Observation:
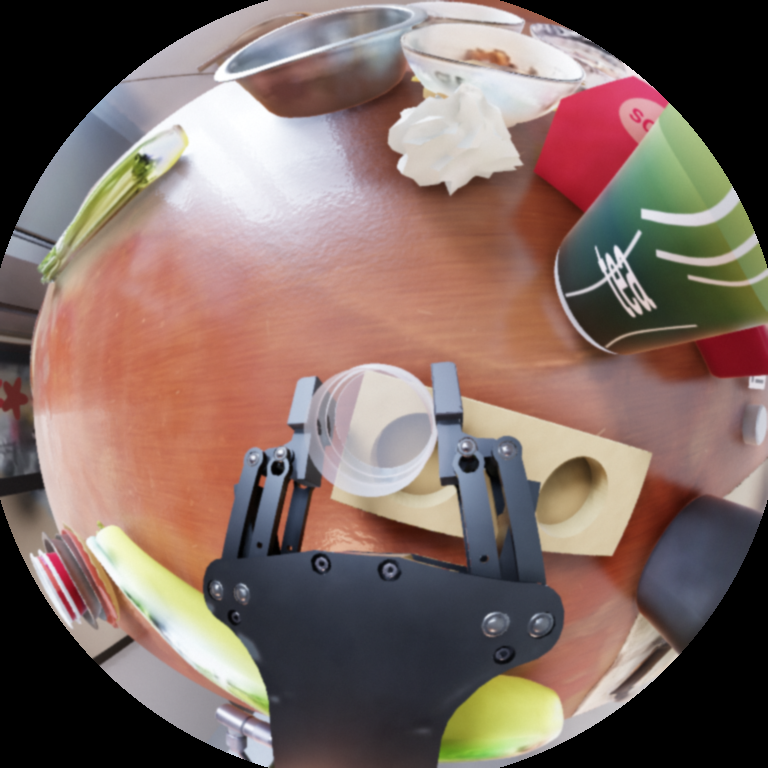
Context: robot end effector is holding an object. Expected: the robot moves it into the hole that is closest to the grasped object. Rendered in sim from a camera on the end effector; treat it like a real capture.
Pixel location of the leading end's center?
[382, 420]
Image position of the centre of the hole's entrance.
[419, 462]
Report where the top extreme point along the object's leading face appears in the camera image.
[382, 368]
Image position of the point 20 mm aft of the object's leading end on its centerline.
[368, 431]
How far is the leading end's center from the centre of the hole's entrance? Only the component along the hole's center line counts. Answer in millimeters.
Hard to tell when looking along the axis: probably 4 to 16 mm. A look from the side would settle it.
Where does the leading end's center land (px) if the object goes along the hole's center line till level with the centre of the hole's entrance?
[387, 417]
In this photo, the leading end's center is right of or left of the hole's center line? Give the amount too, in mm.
left, 12.5 mm
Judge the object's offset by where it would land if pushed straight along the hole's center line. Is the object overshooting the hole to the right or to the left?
left
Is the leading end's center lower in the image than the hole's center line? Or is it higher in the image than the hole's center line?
higher
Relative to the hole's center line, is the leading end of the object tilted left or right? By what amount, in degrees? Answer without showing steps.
right, 3°
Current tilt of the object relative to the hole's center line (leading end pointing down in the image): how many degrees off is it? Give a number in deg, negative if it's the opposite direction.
-4
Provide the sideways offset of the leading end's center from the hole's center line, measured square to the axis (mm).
21.3 mm
